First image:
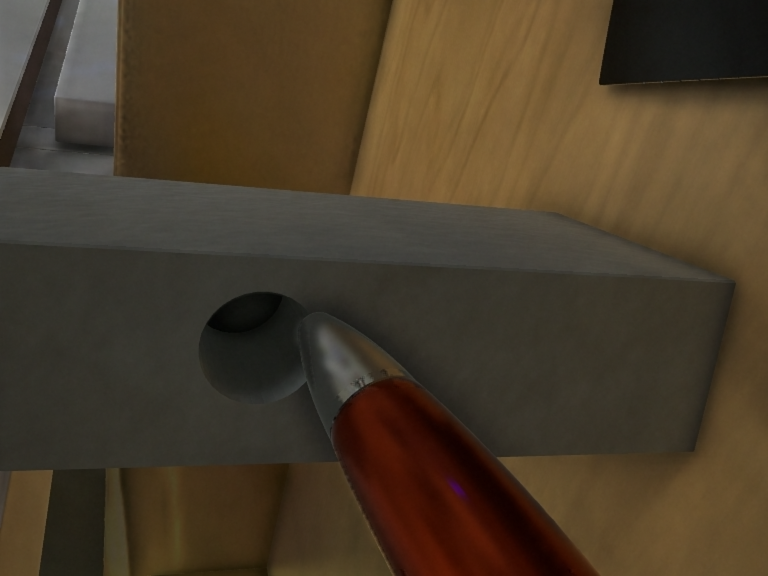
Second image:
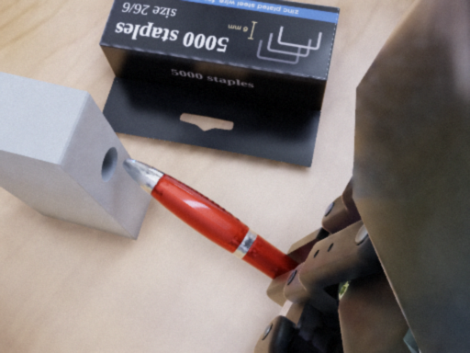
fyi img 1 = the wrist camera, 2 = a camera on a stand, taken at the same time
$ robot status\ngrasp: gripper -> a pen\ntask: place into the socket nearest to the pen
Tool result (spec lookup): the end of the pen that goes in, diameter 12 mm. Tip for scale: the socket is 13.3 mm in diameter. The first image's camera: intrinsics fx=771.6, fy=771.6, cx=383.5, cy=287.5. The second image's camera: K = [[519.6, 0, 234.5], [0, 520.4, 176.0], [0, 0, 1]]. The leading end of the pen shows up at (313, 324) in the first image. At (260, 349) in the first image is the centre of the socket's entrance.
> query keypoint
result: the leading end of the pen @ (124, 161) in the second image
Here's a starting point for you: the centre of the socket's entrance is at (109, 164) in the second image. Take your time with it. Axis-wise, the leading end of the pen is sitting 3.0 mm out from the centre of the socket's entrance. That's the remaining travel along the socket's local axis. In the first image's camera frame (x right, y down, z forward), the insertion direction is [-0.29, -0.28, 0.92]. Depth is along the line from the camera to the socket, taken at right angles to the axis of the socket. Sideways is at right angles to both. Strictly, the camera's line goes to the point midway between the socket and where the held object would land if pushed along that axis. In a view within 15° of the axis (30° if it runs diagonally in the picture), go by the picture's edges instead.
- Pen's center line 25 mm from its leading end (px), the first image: (434, 495)
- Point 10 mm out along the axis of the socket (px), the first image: (275, 384)
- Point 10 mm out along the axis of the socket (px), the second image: (135, 170)
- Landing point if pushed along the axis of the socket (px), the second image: (117, 159)
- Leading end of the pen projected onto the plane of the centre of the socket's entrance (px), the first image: (307, 315)

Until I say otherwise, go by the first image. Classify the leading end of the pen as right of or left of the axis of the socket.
Right

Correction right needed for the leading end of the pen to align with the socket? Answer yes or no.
No

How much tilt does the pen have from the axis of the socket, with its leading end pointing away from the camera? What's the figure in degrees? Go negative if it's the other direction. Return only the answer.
-22

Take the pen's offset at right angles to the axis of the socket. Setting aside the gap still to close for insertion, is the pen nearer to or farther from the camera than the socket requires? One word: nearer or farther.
nearer

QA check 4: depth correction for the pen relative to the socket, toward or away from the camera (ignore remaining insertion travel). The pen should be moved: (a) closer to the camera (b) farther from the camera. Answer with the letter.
b

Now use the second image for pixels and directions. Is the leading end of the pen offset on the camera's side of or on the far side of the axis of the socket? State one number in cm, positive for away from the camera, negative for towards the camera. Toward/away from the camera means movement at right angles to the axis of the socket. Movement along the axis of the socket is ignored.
+0.58

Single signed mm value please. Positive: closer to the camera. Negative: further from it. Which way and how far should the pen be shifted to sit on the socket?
5.8
